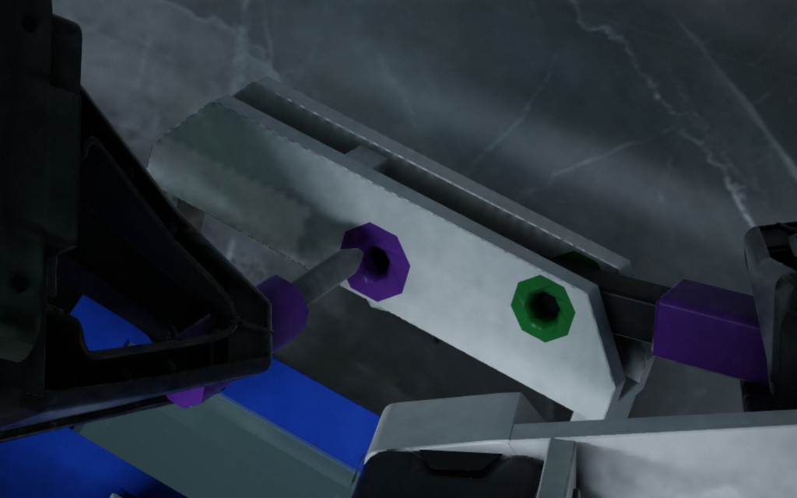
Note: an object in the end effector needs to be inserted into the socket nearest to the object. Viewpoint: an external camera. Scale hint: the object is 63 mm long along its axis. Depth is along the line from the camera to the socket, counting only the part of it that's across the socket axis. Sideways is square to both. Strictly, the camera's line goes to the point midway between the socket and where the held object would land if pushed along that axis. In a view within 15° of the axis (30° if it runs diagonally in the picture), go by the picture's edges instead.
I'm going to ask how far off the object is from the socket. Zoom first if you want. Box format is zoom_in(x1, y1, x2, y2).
zoom_in(240, 150, 430, 340)
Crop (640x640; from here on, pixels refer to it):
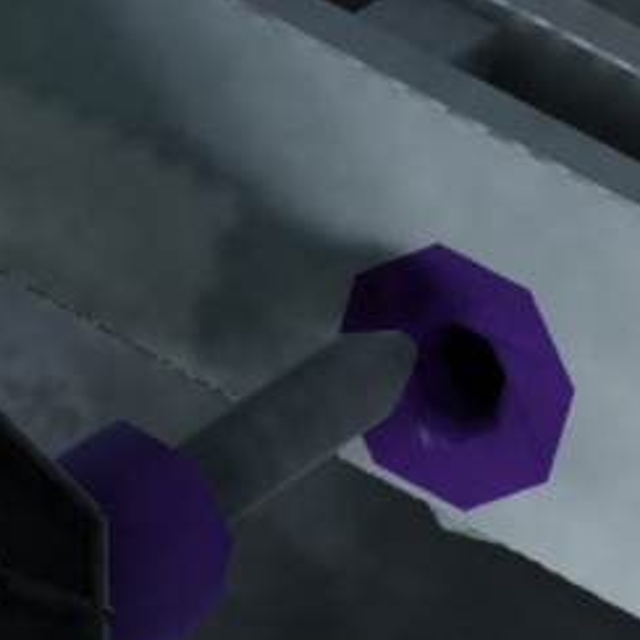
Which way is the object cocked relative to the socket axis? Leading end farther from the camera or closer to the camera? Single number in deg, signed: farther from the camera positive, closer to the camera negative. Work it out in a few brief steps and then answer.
If it were straight, the object would be seen about 37° from end-on
It's seen about 42° from end-on
Its tail end leans 42 - 37 = 5° farther from the camera, so its leading end points closer to the camera
=> -5
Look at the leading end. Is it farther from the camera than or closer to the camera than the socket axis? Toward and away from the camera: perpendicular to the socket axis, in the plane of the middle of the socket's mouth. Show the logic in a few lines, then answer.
Leading end at (403,347), socket at (451,377)
Gap along the axis ≈ 8.6 mm
Pushed straight in, it lands at (470,305)
Its miss has a component of 54.5 px closer to the camera
Scale that way ≈ 12.54 px/mm
Offset = 54.5 / 12.54 = 4.3 mm
=> closer
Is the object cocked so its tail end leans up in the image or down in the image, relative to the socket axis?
down
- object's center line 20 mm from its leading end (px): (221,471)
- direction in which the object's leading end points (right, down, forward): [0.55, -0.38, 0.75]
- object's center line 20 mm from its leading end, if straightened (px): (237,450)
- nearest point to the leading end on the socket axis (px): (383,420)
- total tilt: 6°
